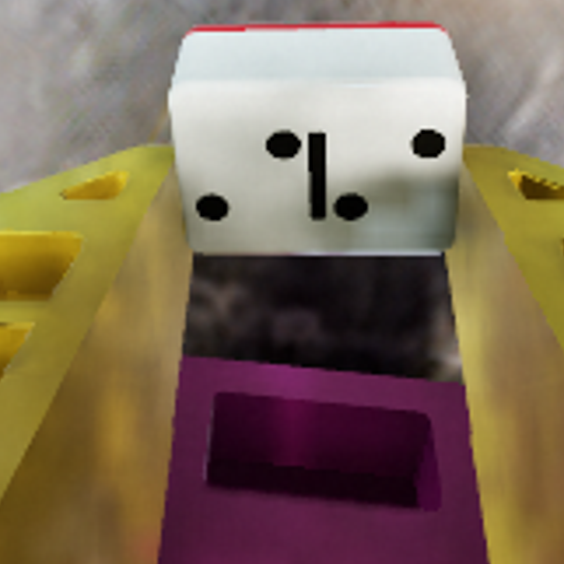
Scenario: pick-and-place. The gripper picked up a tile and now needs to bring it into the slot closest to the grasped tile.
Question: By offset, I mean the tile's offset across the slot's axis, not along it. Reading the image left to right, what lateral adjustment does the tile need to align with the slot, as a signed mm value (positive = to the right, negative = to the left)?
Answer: +4 mm
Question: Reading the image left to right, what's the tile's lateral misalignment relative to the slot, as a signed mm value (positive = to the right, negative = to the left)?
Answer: -4 mm
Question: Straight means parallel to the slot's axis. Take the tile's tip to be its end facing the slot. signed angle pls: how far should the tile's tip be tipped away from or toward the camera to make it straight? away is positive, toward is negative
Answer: -4°
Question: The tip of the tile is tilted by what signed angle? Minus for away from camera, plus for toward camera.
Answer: -4°
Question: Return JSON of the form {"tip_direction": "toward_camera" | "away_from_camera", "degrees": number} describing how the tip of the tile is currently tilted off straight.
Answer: {"tip_direction": "away_from_camera", "degrees": 4}
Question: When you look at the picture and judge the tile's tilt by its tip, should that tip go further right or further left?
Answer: The tip should go further left.
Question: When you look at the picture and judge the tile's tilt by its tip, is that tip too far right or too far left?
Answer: The tip is too far right.
